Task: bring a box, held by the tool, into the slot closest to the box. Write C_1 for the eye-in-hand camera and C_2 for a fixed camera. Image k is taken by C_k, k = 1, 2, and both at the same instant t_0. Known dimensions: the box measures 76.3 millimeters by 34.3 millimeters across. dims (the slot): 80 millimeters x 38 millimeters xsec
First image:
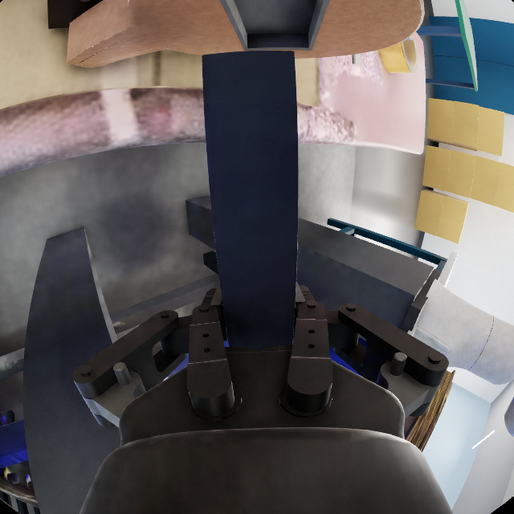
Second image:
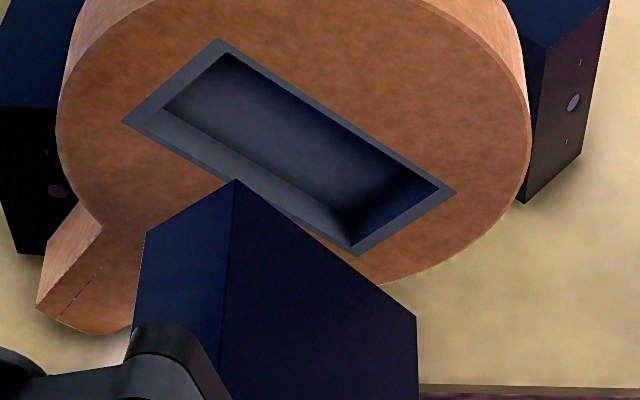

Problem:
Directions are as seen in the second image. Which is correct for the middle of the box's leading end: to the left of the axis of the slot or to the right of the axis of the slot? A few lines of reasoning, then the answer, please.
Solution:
Leading end at (285, 275), slot at (293, 157)
Gap along the axis ≈ 27.7 mm
Pushed straight in, it lands at (288, 200)
Its miss has a component of 4.1 px to the left
Scale that way ≈ 3.46 px/mm
Offset = 4.1 / 3.46 = 1.2 mm
So: Left

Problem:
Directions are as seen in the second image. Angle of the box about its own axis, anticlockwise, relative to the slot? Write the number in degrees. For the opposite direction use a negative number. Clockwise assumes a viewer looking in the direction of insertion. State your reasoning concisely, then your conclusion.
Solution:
Across its leading end, its midline runs from (241, 299) to (332, 250)
Matched to the slot, that would run from (246, 302) to (327, 247)
So it's rolled about 7° clockwise
So: -7

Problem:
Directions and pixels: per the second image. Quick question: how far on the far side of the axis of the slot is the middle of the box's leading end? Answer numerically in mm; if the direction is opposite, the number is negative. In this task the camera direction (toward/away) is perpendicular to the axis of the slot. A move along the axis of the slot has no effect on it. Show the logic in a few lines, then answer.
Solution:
The second image: leading end at (285, 275), slot at (293, 157)
The first image: leading end at (248, 76), slot at (276, 21)
Let g be the gap along the axis, d the offset away from the second image's camera, and s the offset to the right in the second image
s ≈ -1.2 mm
In the second image it looks 33.1 mm out along the axis: 0.74 g + 0.67 d = 33.1
In the first image it looks -15.0 mm across the axis (right is positive): -0.76 d + 0.65 s = -15.0
Solving: g = 27.8 mm, d = 18.7 mm
So: +18.7

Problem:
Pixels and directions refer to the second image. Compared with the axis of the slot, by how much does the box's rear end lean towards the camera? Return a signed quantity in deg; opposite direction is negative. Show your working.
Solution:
If it were straight, the box would be seen about 53° from end-on
It's seen about 51° from end-on
Its rear end leans 53 - 51 = 2° nearer to the camera, so its leading end points further from the camera
So: +2
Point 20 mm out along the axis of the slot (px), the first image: (277, 55)
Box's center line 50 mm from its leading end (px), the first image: (252, 168)
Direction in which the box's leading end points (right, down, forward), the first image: [-0.04, -0.90, -0.42]
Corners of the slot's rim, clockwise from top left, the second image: (139, 125), (226, 51), (440, 188), (350, 247)
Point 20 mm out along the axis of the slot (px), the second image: (292, 212)
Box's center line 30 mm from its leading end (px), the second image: (281, 363)
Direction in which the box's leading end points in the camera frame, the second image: [0.02, -0.74, 0.67]
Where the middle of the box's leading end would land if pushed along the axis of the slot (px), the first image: (247, 31)

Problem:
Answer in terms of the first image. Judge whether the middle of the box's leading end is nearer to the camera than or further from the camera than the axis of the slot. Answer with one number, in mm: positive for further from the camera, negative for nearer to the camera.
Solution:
+12.1

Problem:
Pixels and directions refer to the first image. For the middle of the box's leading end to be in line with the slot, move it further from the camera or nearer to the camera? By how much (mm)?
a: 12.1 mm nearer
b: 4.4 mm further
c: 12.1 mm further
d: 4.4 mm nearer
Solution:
a

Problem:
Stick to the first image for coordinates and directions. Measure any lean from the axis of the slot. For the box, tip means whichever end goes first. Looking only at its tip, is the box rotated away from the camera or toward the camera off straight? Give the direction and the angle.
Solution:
Away from the camera, 2°

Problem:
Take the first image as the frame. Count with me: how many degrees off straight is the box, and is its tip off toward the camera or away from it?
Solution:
2 degrees, away from the camera.
